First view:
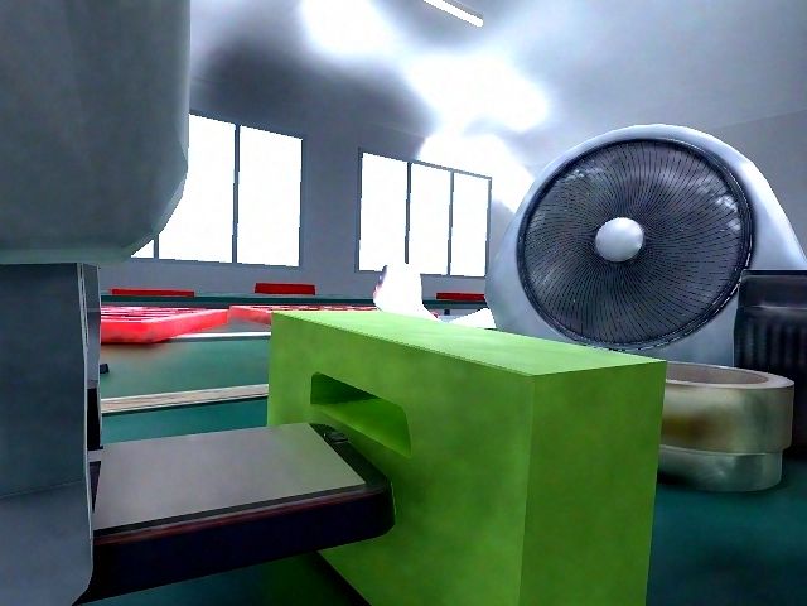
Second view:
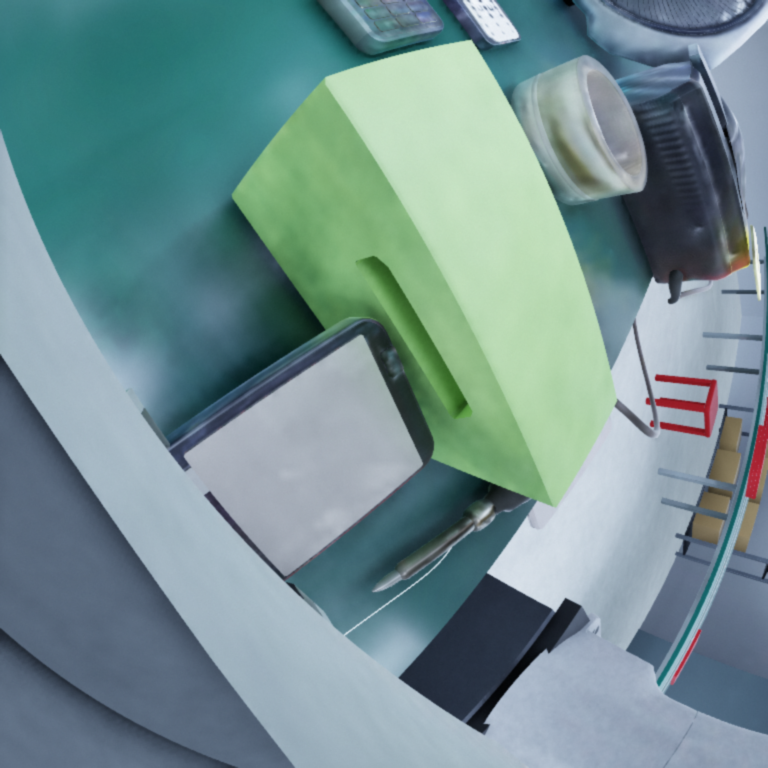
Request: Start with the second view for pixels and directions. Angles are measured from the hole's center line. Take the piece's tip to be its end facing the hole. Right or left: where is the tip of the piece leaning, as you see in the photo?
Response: right
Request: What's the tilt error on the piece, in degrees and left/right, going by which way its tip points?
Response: 8° right
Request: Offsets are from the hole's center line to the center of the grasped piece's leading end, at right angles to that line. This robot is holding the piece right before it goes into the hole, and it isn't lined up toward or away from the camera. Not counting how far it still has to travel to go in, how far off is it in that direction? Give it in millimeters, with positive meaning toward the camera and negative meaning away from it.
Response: -16 mm
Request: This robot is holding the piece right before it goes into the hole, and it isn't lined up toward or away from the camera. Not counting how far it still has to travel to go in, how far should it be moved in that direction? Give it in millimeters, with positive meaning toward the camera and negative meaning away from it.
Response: +16 mm
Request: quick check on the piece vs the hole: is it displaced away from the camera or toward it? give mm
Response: away from the camera, 16 mm
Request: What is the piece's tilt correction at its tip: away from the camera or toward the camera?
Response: The tip needs 4° toward the camera.
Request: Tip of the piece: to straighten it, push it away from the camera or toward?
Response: Toward
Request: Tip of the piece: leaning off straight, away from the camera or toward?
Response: Away
